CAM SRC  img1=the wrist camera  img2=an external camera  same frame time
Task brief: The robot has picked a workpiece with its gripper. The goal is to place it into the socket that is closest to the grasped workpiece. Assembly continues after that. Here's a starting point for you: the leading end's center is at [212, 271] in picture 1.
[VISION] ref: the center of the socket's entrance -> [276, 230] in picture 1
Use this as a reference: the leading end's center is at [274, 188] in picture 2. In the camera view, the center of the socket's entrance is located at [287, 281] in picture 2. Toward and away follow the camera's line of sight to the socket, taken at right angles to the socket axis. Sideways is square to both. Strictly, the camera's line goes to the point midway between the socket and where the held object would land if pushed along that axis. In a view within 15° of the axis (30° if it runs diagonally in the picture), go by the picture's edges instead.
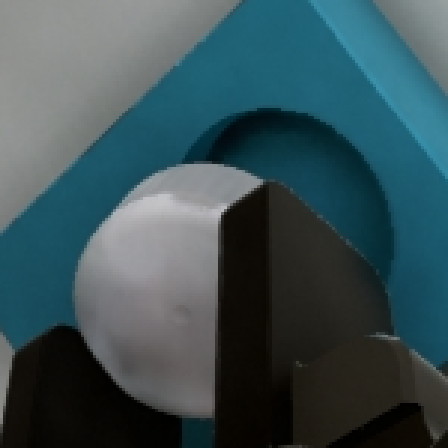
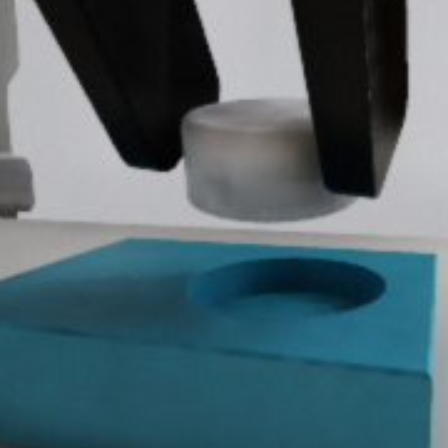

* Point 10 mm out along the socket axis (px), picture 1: [241, 249]
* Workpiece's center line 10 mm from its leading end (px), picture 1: [187, 306]
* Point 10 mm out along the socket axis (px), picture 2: [285, 223]
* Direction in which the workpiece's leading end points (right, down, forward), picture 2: [0.01, 0.91, 0.41]
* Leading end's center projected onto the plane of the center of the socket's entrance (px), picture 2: [276, 281]
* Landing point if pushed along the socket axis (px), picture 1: [269, 240]
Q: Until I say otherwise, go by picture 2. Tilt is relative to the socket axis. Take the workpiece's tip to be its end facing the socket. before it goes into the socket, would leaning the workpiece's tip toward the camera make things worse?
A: no
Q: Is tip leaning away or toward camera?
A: away
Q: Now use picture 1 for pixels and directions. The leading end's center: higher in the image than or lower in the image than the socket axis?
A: Lower
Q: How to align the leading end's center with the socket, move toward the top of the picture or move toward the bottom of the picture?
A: Up
